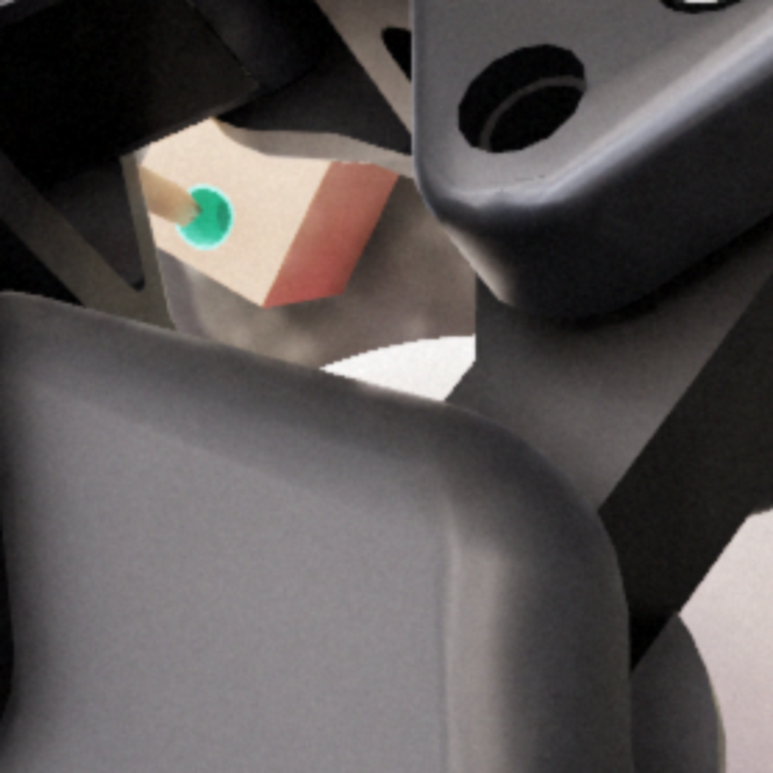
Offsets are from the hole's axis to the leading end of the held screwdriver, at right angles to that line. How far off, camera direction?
1 mm too far from the camera.

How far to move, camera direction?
1 mm toward the camera.

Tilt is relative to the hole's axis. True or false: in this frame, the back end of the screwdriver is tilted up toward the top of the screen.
True

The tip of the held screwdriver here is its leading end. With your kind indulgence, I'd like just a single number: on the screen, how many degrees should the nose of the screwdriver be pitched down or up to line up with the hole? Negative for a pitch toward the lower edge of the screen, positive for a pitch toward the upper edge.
+9°

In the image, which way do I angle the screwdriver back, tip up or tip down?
Tip up

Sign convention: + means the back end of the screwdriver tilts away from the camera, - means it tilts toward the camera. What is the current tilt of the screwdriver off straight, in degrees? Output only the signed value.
-8
